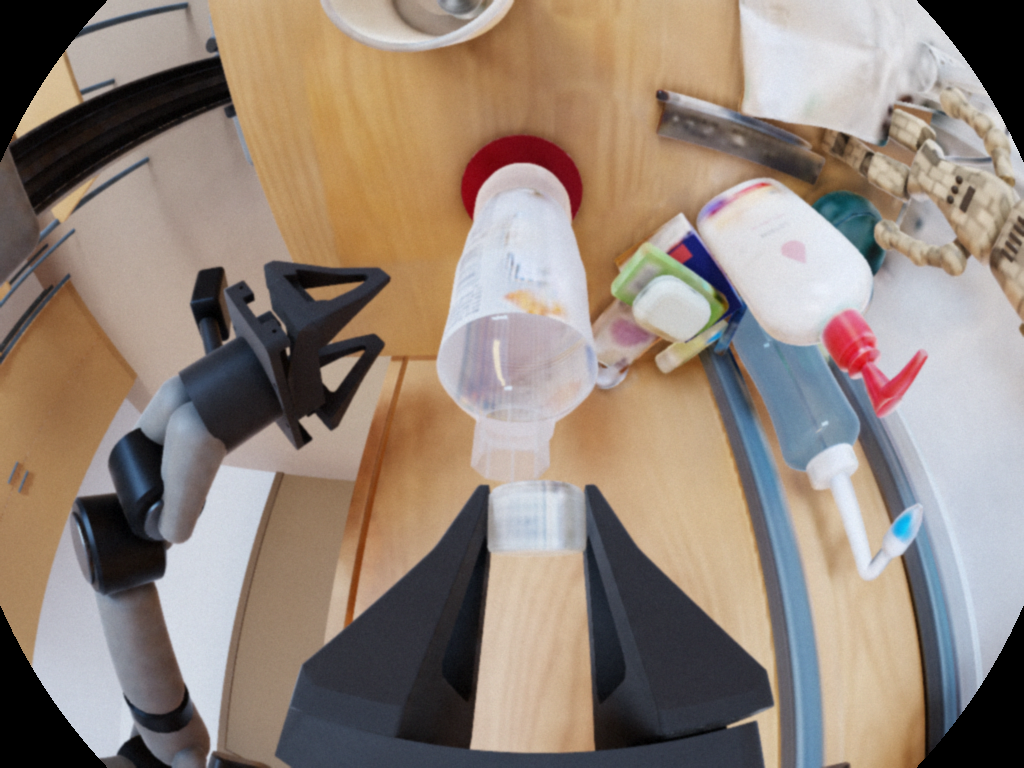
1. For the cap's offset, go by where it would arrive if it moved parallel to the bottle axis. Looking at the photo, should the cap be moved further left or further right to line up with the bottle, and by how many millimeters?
Further left, 8.4 mm
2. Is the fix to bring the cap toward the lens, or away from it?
Toward the lens, 3.3 mm.
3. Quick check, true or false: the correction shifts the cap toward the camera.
True
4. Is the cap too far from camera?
Yes
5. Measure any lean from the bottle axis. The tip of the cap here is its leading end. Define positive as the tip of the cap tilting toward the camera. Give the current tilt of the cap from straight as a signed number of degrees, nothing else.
11
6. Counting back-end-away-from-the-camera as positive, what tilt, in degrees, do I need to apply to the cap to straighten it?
-11 degrees
